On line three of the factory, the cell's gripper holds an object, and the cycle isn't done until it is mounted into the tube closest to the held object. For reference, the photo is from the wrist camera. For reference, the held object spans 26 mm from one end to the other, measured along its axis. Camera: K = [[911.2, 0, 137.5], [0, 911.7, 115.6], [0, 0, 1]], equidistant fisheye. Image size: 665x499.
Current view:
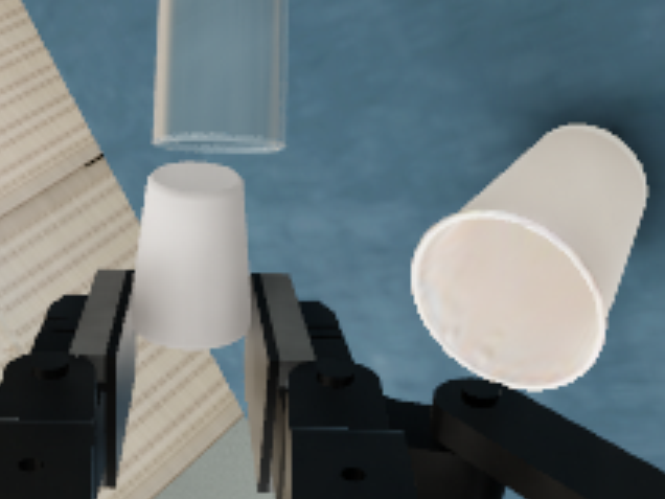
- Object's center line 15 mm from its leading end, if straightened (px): (191, 270)
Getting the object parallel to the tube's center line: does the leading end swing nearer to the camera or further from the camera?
Further
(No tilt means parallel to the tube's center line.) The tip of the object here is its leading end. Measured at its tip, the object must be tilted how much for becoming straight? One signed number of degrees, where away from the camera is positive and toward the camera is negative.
+24°
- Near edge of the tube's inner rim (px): (220, 141)
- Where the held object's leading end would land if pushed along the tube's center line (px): (196, 147)
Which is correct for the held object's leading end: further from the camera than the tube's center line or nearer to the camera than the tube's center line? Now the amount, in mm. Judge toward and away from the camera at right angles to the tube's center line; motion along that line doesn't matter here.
Can't tell exactly from this view: probably between 5 mm nearer and 18 mm further. I'd look again from closer, or from another side.
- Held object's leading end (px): (195, 176)
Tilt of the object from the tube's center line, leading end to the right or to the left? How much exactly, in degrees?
0°
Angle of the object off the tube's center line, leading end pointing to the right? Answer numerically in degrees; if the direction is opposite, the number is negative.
0
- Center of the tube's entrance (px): (219, 147)
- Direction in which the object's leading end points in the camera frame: [0.01, -0.96, -0.28]
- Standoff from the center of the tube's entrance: 5 mm
